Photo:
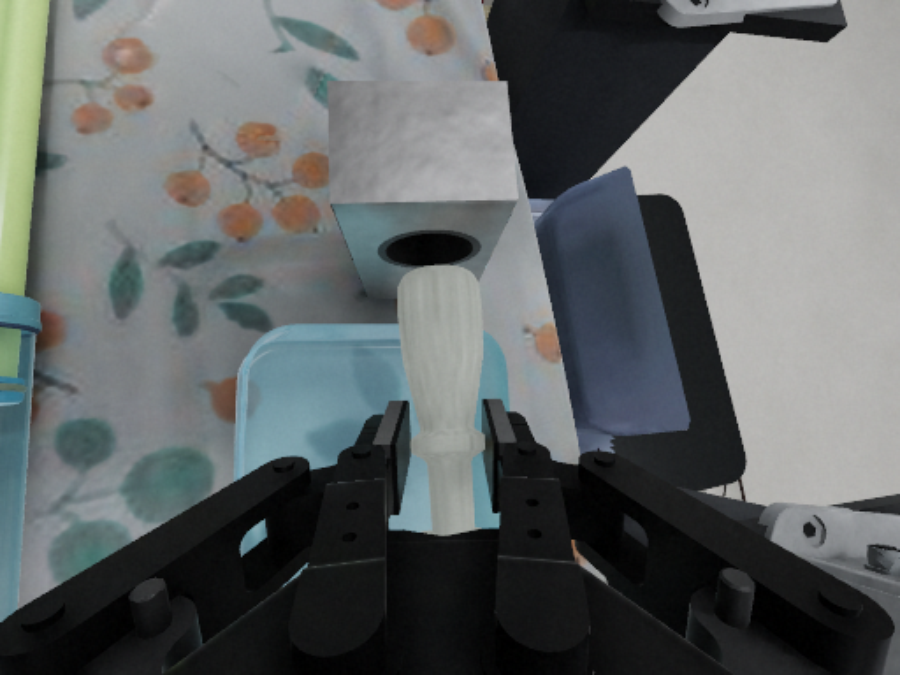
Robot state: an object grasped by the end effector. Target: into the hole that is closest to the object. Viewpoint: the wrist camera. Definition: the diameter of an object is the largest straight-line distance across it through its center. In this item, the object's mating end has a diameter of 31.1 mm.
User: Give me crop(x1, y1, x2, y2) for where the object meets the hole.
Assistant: crop(200, 190, 620, 610)
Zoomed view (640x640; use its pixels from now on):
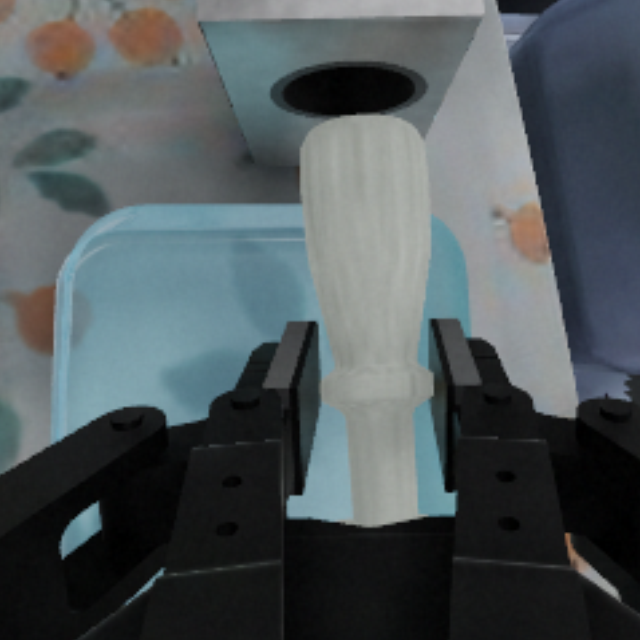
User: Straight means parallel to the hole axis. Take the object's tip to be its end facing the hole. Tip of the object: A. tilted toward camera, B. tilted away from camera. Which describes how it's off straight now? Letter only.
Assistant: B
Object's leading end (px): [361, 134]
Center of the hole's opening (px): [349, 93]
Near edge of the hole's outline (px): [346, 66]
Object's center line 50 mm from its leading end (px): [374, 337]
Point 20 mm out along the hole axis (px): [353, 171]
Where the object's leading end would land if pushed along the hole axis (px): [359, 93]
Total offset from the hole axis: 2.5 mm
